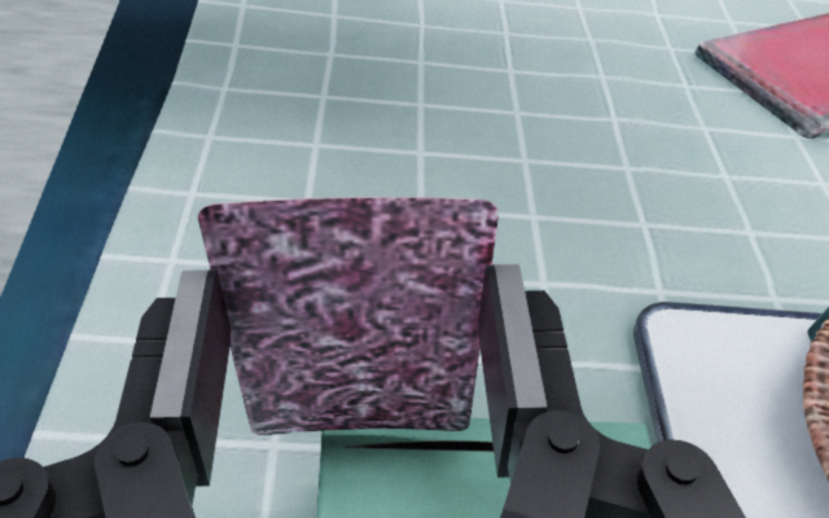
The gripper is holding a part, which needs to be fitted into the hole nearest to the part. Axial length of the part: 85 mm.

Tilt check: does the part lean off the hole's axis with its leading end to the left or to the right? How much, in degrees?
Right, 4 degrees
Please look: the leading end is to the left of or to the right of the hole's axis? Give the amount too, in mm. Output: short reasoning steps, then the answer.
Leading end at (361, 431), hole at (471, 446)
Gap along the axis ≈ 2.4 mm
Pushed straight in, it lands at (360, 436)
Its miss has a component of 110.6 px to the left
Scale that way ≈ 3.83 px/mm
Offset = 110.6 / 3.83 = 28.9 mm
=> Left, 28.9 mm
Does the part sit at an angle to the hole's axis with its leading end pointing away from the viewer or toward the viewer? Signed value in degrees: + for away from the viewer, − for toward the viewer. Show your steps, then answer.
Leading end at (361, 431)
50 mm back along its center line: (354, 315)
If it were straight, that would be at (376, 302)
The difference has a component of 15.9 px toward the viewer
At about 3.5 px/mm, that's 15.9 / 3.5 = 4.5 mm
Its top leans asin(4.5 / 50) = 5° that way, so its leading end points away from the viewer
=> 5
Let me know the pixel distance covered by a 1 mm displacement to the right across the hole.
3.8
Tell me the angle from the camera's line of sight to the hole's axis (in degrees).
34 degrees
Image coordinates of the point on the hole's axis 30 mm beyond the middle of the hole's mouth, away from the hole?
(491, 376)
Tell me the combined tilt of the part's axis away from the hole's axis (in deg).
7 degrees
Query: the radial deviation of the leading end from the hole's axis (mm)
29.2 mm
